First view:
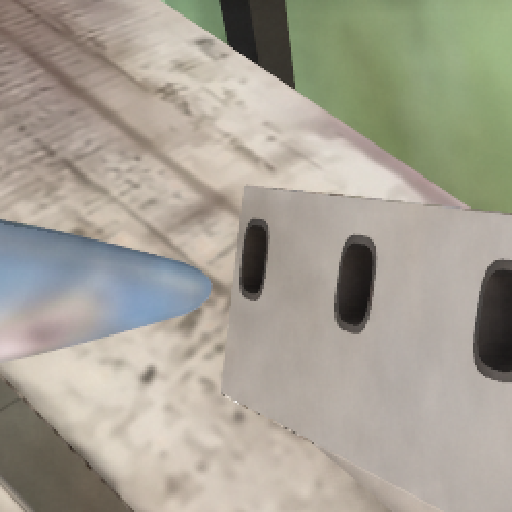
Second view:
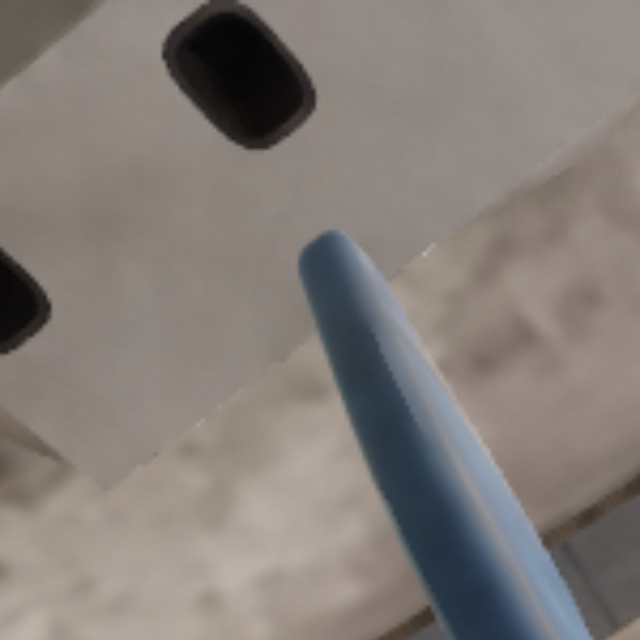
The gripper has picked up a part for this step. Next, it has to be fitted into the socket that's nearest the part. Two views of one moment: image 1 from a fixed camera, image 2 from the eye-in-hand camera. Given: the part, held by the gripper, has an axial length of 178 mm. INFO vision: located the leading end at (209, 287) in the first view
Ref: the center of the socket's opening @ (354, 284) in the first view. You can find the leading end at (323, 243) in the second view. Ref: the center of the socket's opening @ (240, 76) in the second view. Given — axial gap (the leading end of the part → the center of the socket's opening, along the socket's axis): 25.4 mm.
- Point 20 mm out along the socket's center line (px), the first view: (246, 278)
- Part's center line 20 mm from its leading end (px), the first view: (47, 290)
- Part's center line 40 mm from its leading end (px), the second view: (481, 559)
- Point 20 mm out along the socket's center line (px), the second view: (298, 195)
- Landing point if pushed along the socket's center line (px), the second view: (249, 89)
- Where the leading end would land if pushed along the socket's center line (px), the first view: (352, 293)

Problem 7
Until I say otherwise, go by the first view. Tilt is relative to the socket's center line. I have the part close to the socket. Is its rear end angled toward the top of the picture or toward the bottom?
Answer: Bottom

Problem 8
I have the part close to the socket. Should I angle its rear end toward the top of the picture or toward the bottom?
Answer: Top

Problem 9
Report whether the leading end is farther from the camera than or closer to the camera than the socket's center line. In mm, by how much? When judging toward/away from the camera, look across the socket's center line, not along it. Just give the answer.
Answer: Farther, 0.4 mm
